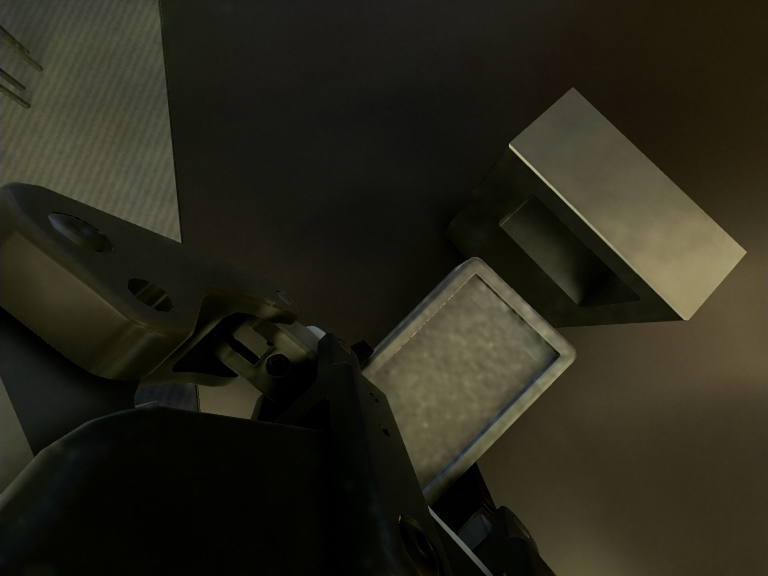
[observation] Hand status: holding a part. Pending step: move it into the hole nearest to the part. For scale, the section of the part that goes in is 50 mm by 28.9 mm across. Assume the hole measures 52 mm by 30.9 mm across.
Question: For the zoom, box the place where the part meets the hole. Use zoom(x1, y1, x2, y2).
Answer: zoom(350, 120, 720, 490)
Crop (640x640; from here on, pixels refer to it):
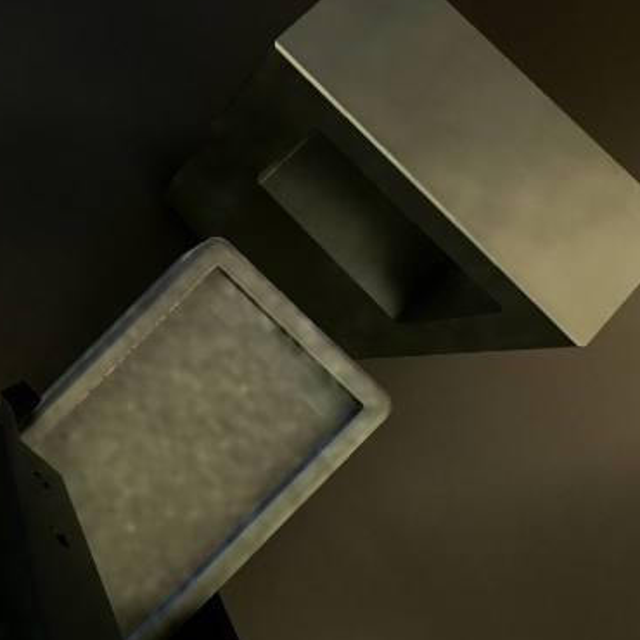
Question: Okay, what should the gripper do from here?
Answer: Tilt the part's back end 8° to the near side, pivoting on its leading end. Move the part 2.9 mm to the near side. Then slide it straight in.
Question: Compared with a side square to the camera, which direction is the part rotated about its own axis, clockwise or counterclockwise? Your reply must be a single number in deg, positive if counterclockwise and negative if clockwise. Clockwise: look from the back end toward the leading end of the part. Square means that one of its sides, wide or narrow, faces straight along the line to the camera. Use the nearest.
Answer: -13
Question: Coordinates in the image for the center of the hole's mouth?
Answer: (363, 235)
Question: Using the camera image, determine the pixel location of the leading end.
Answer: (282, 315)
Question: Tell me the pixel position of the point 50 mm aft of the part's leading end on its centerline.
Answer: (125, 473)
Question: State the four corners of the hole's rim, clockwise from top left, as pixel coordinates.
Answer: (254, 178), (316, 124), (505, 311), (400, 326)
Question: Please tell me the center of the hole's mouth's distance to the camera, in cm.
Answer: 14.5 cm
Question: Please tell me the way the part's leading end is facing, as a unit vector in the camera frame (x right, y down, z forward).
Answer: [0.71, -0.71, 0.02]
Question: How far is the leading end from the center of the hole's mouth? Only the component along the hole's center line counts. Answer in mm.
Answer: 26.0 mm
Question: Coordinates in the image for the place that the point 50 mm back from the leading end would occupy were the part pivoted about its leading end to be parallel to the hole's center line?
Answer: (123, 474)
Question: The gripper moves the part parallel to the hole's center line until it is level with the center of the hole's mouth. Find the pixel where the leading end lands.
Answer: (357, 240)
